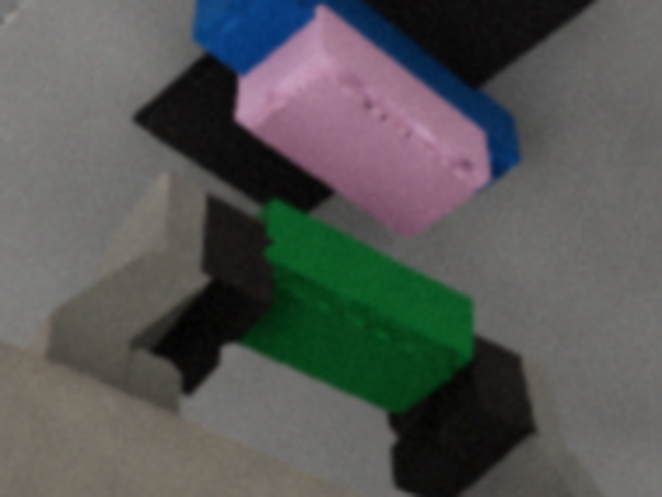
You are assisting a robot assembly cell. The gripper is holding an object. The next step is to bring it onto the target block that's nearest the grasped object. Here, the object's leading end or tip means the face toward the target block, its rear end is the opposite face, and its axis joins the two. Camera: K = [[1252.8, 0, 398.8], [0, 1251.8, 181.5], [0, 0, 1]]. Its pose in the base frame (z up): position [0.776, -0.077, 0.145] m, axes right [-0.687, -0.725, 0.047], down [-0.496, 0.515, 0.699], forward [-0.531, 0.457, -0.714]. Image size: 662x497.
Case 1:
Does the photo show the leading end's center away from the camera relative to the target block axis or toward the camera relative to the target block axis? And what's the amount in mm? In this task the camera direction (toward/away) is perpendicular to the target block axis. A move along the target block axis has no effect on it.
away, 13.5 mm

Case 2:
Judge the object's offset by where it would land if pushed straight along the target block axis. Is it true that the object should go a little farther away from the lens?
No

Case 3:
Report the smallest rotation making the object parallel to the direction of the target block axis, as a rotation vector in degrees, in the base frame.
[6, -2, 0]

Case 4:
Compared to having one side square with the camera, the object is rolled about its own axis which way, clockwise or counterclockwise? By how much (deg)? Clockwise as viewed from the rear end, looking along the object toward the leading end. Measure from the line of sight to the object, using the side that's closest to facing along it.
clockwise, 31 deg

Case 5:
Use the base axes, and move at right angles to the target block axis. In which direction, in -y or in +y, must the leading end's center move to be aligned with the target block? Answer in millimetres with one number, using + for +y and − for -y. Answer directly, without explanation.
-12.0

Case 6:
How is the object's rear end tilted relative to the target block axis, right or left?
left

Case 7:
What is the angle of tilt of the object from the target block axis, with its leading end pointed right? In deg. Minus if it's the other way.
6

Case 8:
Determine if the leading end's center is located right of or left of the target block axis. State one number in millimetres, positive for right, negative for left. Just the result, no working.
-3.7

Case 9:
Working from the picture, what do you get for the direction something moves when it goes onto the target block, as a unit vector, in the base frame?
[0.00, 0.00, -1.00]

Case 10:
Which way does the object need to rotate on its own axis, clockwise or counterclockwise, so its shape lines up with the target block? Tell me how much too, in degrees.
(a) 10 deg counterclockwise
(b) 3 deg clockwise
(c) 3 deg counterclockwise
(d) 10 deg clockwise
d

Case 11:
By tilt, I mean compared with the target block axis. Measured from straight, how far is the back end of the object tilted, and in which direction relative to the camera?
2°, away from the camera

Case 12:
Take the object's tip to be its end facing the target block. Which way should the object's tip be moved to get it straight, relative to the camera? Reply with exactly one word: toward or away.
away
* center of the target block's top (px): [367, 161]
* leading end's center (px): [343, 280]
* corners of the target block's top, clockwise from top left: [244, 131], [322, 69], [483, 190], [406, 242]
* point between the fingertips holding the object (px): [331, 298]
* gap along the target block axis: 8.6 mm
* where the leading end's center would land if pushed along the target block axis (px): [342, 233]
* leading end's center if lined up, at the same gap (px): [369, 208]
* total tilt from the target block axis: 6 deg
